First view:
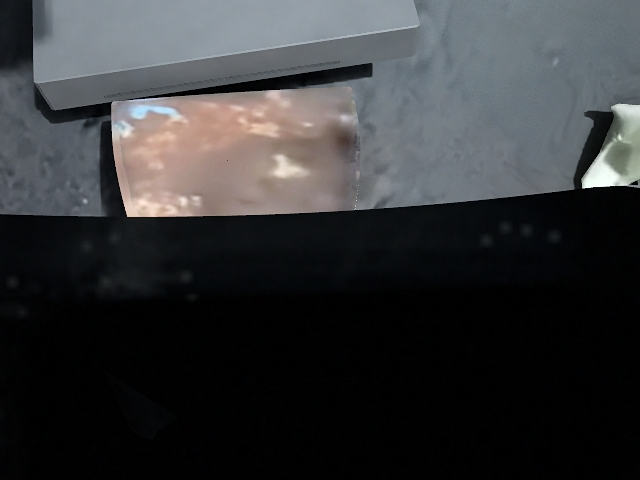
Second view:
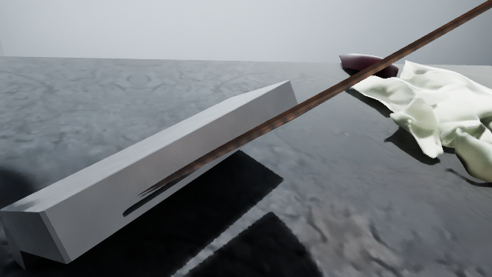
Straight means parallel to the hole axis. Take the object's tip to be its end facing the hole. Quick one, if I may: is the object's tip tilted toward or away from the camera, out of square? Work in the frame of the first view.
Away
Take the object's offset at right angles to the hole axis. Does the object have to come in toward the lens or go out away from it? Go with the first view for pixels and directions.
out
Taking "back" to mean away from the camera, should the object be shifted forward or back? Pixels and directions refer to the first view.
back
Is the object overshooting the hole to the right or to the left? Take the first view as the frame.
right
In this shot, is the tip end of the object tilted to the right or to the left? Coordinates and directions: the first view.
It's tilted to the right.
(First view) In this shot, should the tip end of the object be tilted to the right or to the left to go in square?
It should be tilted to the left.
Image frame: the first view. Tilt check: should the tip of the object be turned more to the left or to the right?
left
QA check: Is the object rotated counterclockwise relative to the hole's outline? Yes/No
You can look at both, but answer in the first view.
No
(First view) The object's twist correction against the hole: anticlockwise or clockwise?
The twist correction is anticlockwise.
